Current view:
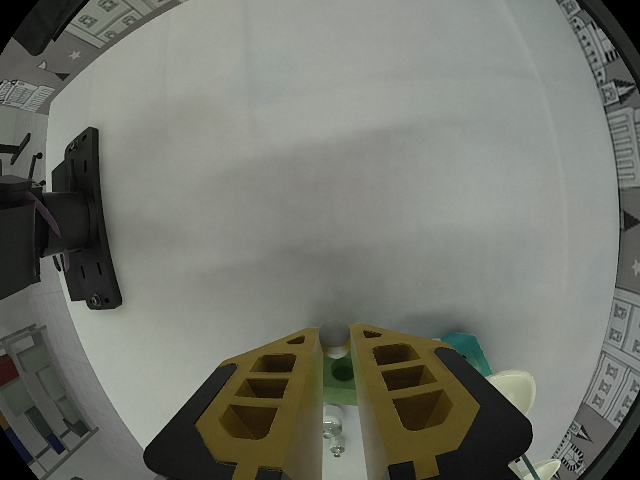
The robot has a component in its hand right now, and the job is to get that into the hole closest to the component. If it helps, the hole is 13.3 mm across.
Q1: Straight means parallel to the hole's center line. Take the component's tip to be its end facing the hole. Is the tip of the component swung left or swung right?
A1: It's swung right.
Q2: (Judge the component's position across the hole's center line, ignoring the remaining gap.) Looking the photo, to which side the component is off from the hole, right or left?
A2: Left
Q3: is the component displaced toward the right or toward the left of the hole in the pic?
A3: toward the left
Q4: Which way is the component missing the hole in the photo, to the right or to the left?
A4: It's missing it to the left.
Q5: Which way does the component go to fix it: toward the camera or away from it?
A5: Away from the camera, 4.0 mm.
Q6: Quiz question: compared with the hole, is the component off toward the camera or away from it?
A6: Toward it
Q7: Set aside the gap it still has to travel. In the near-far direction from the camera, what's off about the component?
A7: It's too near the camera.
